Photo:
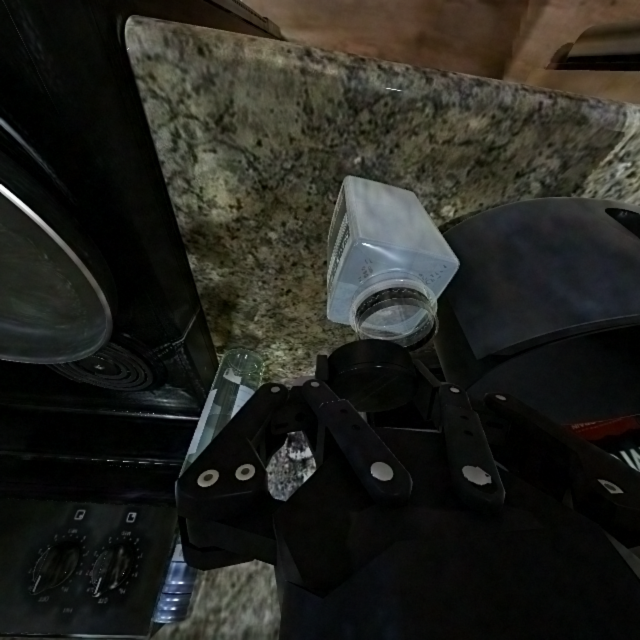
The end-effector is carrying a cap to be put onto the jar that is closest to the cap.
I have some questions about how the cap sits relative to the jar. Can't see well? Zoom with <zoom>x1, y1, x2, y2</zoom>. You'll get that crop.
<zoom>270, 230, 470, 430</zoom>
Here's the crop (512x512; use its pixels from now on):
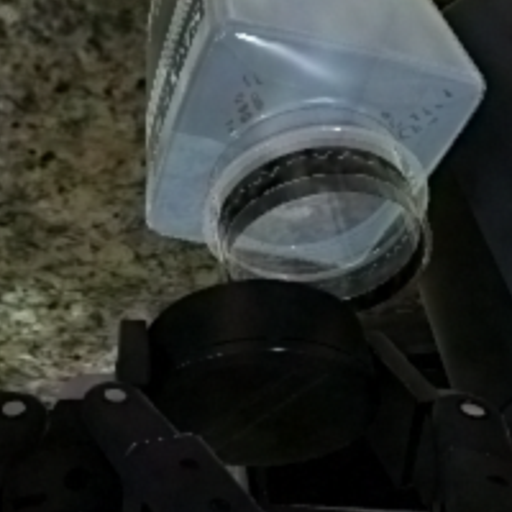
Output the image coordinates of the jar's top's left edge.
[221, 280]
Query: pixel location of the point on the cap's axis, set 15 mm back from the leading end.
[257, 400]
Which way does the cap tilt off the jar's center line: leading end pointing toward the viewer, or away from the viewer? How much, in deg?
Away, 0.2°
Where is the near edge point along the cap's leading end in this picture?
[232, 279]
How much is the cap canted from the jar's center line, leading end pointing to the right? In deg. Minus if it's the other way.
+0.4
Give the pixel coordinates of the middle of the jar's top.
[323, 263]
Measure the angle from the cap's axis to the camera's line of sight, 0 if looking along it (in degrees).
56.1°
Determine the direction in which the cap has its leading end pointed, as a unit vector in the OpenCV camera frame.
[0.03, -0.71, 0.70]
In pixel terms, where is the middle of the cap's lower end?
[250, 347]
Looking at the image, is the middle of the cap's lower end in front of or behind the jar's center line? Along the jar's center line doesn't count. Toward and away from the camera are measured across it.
Behind
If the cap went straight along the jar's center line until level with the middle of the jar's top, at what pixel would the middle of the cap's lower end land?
[247, 319]
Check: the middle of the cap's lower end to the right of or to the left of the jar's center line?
Left
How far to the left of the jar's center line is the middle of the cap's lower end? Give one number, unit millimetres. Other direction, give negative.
+20.7
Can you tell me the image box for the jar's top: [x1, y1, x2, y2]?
[221, 186, 432, 324]
